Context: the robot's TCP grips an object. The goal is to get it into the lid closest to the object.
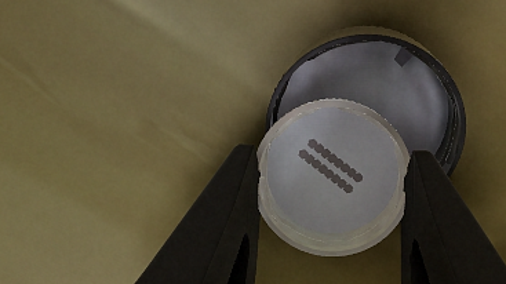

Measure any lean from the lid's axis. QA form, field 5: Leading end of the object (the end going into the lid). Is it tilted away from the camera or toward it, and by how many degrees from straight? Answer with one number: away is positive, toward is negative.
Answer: 14°
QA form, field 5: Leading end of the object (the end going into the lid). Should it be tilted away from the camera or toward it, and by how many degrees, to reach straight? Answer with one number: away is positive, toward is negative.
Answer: -14°
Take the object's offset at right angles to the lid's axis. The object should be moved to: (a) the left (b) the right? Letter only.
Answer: b
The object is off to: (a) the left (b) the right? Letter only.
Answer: a
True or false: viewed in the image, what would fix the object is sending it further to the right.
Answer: True
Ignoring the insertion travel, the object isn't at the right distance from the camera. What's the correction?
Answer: Bring it closer to the camera.
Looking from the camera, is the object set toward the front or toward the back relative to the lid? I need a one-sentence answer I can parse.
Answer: It is set toward the back.
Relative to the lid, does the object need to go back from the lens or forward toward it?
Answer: Forward toward the lens, 5.4 mm.
